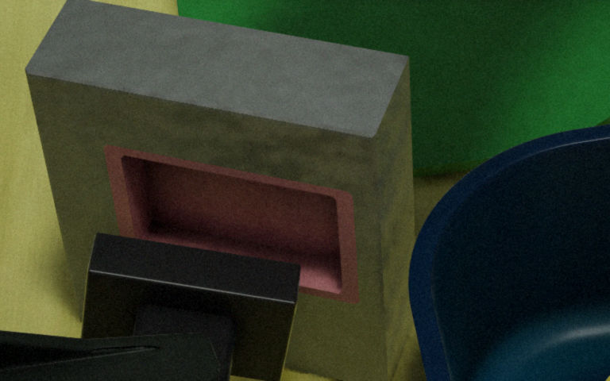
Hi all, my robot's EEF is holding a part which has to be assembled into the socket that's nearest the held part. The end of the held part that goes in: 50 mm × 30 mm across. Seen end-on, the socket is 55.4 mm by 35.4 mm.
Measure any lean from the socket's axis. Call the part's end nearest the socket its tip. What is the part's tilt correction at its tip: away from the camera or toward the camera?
The tip needs 8° toward the camera.
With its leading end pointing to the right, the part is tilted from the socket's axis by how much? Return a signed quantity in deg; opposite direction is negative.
-12
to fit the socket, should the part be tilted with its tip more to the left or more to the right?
right
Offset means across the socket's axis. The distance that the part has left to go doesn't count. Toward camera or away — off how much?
7.7 mm away from the camera.
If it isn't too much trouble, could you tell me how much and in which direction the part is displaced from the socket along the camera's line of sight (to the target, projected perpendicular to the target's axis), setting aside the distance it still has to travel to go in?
7.7 mm away from the camera
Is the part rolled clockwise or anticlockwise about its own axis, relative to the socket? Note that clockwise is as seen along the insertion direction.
Clockwise
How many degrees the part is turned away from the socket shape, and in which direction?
11° clockwise
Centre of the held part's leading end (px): (192, 287)
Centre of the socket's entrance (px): (232, 225)
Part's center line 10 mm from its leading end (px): (187, 317)
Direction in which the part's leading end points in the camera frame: [0.08, -0.69, 0.72]
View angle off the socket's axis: 52 degrees
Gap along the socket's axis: 16.8 mm
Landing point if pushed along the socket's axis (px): (216, 238)
